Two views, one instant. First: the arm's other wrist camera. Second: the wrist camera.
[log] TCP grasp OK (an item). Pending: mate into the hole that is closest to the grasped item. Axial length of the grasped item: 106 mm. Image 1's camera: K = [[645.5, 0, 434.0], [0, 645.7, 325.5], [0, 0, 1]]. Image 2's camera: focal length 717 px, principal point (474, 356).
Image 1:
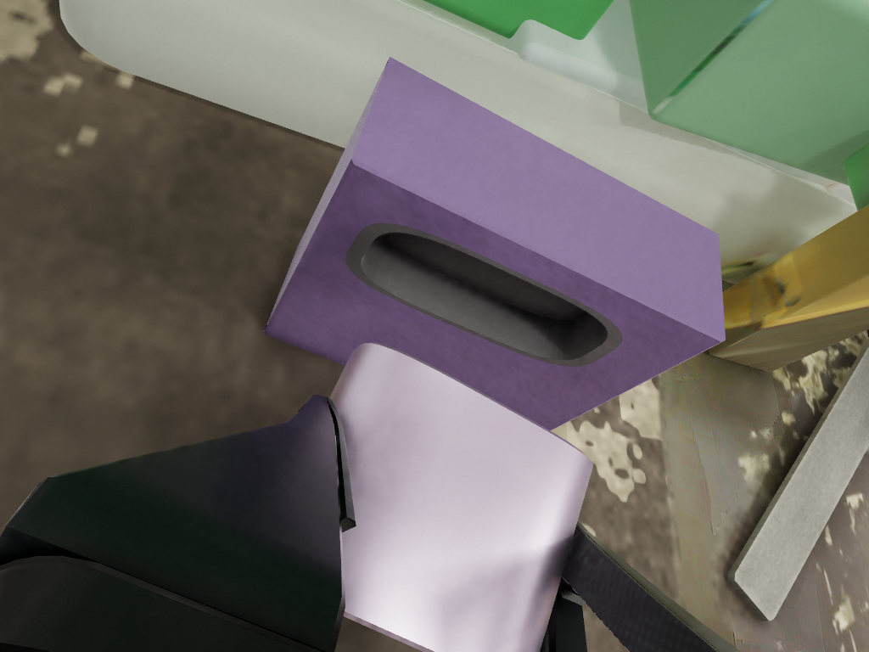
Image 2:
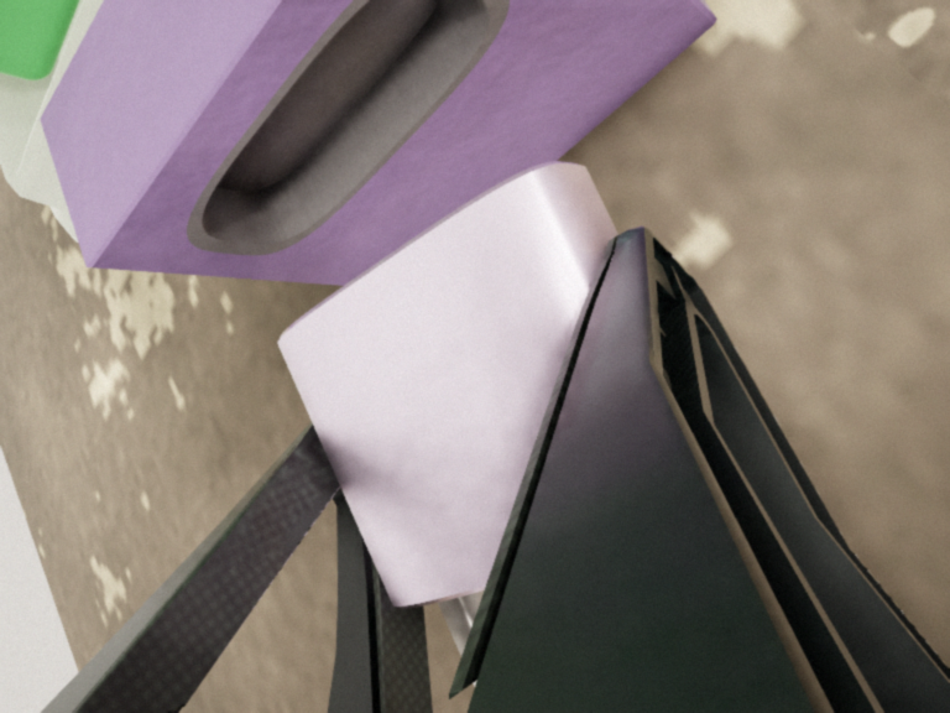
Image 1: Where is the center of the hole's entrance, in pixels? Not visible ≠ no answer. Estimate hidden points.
(486, 302)
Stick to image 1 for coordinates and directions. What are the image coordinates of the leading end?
(475, 404)
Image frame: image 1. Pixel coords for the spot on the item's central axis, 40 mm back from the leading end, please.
(397, 605)
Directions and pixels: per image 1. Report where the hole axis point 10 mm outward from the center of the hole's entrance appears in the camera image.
(479, 340)
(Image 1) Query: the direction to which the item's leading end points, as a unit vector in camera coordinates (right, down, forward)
[0.37, -0.83, 0.42]
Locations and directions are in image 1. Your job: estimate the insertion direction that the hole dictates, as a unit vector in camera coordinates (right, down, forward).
[0.19, -0.82, 0.54]
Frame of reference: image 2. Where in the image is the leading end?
(413, 255)
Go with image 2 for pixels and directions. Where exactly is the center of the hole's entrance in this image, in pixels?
(336, 132)
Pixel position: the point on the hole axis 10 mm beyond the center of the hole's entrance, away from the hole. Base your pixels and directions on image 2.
(361, 185)
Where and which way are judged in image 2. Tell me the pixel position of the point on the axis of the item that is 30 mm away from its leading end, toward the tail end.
(503, 449)
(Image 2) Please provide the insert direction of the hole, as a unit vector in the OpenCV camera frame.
[-0.41, -0.87, 0.28]
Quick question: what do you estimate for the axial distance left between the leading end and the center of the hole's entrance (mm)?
23.8 mm
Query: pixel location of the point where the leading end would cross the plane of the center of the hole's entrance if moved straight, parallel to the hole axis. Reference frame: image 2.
(352, 124)
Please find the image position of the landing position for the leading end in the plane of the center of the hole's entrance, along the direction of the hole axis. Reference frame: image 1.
(492, 309)
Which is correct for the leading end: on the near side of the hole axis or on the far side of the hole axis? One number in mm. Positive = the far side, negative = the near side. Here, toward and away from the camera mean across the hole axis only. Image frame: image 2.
-0.3
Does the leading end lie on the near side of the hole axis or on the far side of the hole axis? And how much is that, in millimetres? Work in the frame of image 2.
Near side, 0.3 mm
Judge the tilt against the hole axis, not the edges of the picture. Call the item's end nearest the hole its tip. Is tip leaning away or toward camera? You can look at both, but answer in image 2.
toward
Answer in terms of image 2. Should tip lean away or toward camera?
away
